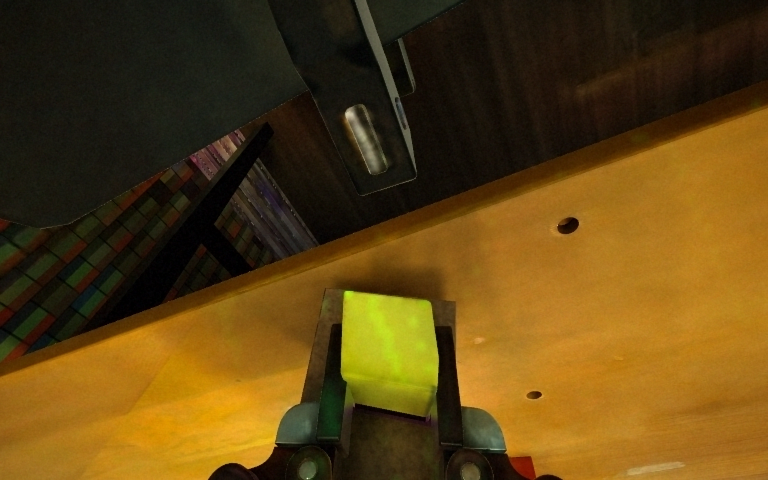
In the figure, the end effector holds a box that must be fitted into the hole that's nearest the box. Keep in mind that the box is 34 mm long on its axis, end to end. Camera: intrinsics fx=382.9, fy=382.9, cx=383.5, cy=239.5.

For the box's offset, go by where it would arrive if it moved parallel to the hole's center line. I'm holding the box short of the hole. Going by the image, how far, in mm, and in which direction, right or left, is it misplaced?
1 mm, left

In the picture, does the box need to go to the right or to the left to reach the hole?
It needs to go to the right.

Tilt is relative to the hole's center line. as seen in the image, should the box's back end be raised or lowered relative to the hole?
it should be lowered.

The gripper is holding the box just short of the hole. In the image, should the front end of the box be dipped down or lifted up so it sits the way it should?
up
